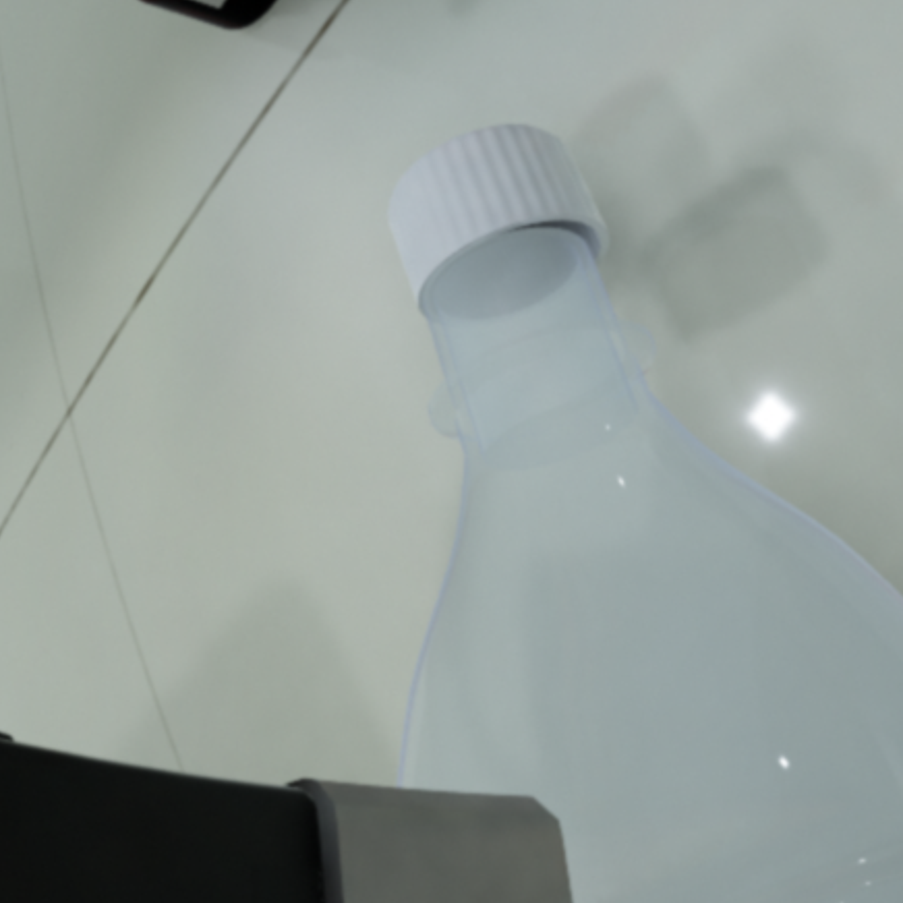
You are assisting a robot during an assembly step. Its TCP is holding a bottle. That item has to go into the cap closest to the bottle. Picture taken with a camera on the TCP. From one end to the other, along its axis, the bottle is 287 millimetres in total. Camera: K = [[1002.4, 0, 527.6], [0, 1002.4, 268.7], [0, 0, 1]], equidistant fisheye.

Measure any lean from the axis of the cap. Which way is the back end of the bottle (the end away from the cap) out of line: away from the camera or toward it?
Toward it
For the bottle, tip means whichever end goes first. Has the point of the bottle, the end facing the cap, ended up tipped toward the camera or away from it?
Away from it
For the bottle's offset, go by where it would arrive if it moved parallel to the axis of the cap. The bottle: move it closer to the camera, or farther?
Farther
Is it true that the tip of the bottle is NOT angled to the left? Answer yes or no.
yes
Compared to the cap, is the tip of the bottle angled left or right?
Right.
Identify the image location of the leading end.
(506, 278)
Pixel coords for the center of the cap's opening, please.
(515, 274)
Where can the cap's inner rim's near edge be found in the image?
(499, 233)
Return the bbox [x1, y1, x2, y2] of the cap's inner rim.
[426, 220, 600, 322]
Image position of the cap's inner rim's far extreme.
(528, 308)
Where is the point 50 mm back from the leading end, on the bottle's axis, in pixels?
(623, 611)
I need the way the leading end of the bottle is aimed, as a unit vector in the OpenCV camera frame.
[-0.30, -0.83, 0.48]
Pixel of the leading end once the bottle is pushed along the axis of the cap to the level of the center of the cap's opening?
(502, 268)
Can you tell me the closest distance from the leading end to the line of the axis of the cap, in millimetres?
3.8 mm
